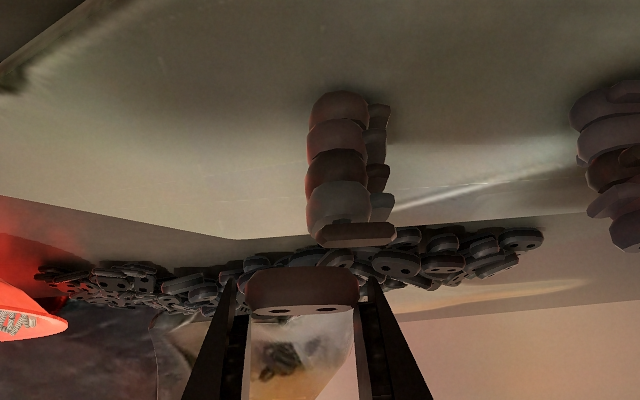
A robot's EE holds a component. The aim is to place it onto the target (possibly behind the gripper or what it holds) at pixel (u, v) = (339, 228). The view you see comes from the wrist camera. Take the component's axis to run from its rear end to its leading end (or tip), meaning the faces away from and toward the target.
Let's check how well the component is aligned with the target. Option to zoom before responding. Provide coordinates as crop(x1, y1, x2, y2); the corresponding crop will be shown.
crop(140, 110, 430, 400)
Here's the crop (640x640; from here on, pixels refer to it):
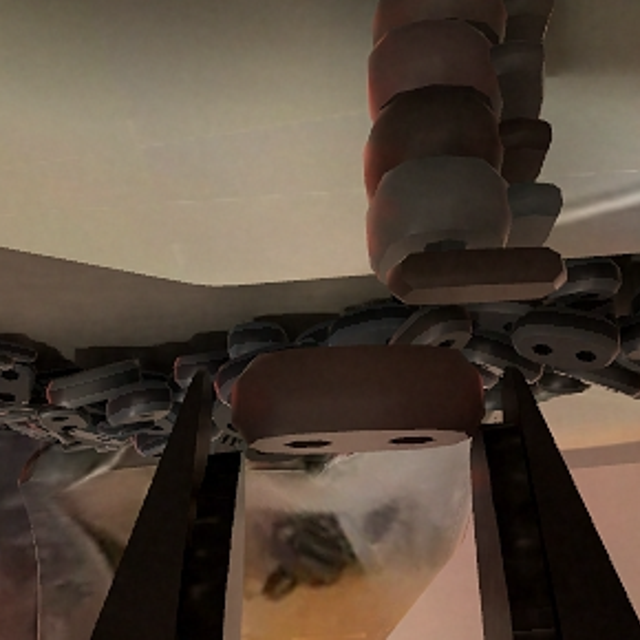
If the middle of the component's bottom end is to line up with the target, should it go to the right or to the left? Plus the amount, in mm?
8.4 mm right
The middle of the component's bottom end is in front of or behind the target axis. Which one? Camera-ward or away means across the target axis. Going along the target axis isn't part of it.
in front
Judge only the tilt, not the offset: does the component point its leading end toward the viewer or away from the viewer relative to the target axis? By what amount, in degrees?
0°
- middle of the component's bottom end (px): [357, 360]
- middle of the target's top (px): [439, 262]
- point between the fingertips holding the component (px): [357, 371]
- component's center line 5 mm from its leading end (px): [359, 417]
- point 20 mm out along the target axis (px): [458, 470]
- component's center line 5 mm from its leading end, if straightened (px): [360, 416]
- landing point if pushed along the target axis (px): [350, 249]
